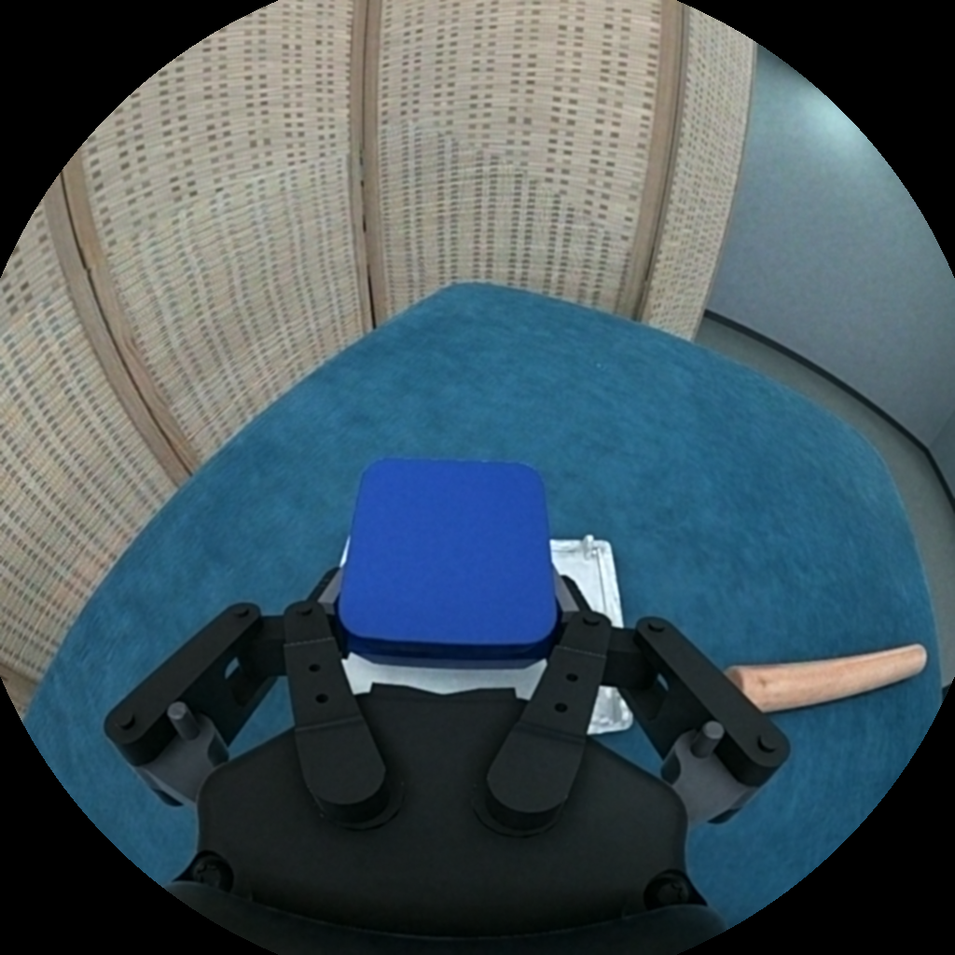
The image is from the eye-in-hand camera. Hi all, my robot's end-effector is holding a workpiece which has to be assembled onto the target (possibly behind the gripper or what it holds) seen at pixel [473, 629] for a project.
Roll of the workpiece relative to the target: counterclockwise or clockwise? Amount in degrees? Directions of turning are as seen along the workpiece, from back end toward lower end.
Counterclockwise, 2°

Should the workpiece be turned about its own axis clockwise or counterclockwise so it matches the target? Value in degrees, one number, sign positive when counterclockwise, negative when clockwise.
-2

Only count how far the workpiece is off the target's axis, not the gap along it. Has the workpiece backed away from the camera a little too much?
Yes

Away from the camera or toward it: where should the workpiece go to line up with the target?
Toward it

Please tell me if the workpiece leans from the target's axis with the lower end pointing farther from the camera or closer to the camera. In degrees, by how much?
Farther, 5°

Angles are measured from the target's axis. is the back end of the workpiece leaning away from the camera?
no

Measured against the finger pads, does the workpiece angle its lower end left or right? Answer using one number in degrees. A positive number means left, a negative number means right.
0

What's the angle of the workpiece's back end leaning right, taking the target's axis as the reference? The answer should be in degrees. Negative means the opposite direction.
1

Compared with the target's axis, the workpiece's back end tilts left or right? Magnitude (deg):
Right, 1°

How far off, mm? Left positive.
10.4 mm

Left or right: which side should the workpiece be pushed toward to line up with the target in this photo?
right

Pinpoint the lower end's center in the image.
(450, 596)

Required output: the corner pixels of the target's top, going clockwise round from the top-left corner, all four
(345, 527), (609, 540), (635, 728), (303, 714)

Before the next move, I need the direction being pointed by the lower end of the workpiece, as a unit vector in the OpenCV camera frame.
[-0.06, 0.58, 0.81]

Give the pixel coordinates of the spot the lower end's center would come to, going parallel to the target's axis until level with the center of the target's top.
(451, 608)
